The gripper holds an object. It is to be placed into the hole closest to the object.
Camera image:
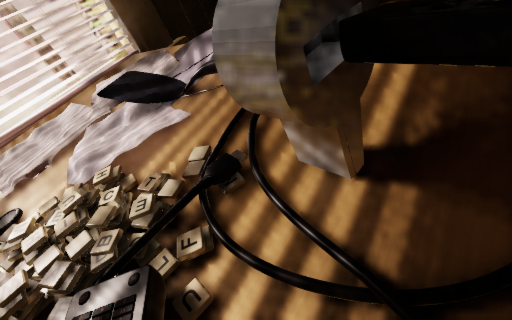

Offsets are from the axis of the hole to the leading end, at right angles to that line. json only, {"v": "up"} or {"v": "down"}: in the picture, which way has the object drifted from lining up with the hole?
{"v": "up"}
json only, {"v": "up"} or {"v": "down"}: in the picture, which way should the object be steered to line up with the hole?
{"v": "down"}
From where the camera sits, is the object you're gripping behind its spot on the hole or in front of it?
Behind
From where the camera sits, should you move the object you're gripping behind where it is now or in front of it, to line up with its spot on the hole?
In front
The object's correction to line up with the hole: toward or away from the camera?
Toward
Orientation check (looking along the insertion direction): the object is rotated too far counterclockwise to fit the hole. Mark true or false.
False
